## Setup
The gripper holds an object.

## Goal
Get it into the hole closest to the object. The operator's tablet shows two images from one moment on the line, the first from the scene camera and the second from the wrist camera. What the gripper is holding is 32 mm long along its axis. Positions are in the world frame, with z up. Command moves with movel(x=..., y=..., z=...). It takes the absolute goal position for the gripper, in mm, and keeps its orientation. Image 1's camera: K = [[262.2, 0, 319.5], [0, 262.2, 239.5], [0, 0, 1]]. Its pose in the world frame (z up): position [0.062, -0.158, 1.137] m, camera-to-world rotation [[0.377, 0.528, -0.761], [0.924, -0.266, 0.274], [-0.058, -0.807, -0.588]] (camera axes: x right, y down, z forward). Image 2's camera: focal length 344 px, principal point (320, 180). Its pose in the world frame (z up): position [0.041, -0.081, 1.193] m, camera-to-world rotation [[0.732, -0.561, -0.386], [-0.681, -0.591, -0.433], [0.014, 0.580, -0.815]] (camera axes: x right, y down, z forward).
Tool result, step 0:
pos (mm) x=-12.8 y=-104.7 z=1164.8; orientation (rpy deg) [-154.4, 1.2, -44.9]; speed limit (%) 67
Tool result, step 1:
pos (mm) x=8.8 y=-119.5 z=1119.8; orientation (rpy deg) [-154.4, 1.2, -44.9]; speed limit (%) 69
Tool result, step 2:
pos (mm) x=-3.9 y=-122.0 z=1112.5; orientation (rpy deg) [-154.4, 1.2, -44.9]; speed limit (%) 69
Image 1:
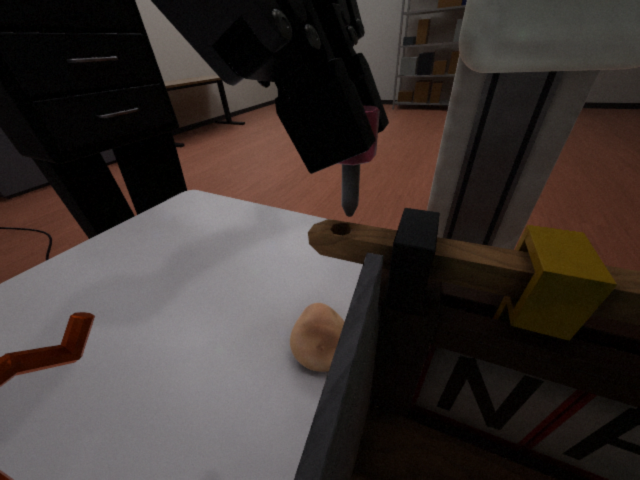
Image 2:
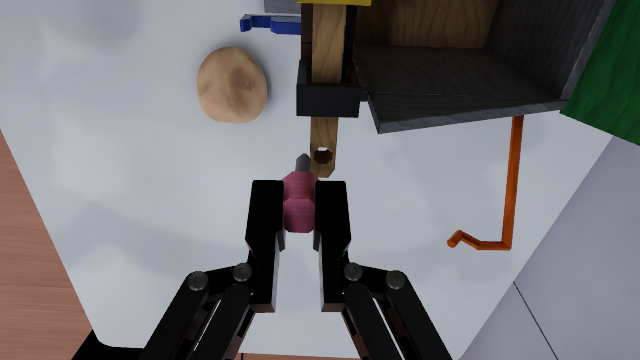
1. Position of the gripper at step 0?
x=-12.8 y=-104.7 z=1164.8
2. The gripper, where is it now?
x=-3.9 y=-122.0 z=1112.5
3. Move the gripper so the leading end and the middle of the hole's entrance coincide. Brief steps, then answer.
Now at x=-3.9 y=-122.0 z=1112.5
Move by x=4.1 y=-4.9 z=-1.2
x: -3.9 + 4.1 = 0.2
y: -122.0 - 4.9 = -126.9
z: 1112.5 - 1.2 = 1111.3
=> movel(x=0.2, y=-126.9, z=1111.3)
